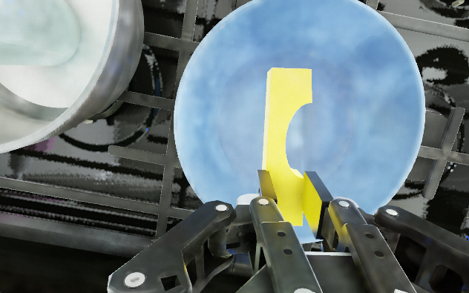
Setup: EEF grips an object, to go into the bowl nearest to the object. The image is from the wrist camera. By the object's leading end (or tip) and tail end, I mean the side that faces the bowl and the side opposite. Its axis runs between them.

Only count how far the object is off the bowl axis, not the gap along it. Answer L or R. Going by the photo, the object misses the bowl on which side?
L
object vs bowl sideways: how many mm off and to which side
12.5 mm, left
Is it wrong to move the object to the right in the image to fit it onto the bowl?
No
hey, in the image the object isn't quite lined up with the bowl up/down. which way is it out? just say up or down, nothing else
down
